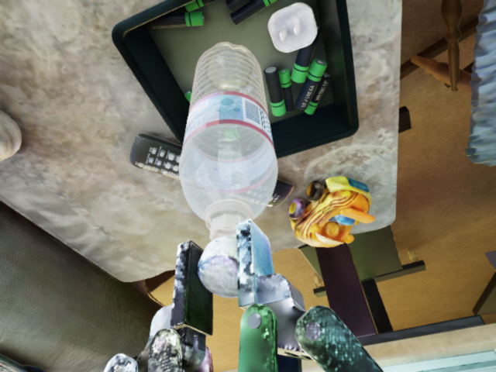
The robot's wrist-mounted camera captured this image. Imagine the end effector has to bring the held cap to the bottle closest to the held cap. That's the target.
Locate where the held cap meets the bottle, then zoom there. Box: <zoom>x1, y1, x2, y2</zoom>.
<zoom>180, 170, 320, 310</zoom>
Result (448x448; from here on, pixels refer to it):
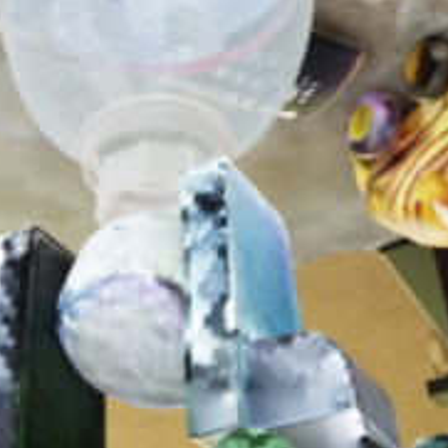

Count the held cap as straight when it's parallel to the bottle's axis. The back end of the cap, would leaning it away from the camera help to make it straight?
Yes

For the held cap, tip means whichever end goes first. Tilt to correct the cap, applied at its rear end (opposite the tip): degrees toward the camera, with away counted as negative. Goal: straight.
-24°

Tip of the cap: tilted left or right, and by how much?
Right by 13°

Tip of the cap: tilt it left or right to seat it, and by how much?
Left by 13°

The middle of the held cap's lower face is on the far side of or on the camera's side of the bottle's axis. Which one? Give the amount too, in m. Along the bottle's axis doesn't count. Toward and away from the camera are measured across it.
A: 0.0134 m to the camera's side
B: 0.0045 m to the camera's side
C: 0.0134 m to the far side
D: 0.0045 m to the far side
A

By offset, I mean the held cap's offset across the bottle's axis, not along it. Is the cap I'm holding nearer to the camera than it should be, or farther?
It's nearer than it should be.
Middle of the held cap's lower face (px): (163, 291)
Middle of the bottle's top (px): (157, 213)
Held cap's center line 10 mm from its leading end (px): (147, 335)
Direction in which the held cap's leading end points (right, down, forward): [0.16, -0.37, 0.91]
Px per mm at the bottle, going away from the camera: 3.3
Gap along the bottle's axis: 0.0225 m
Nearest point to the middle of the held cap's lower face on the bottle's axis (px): (158, 335)
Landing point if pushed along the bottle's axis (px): (161, 166)
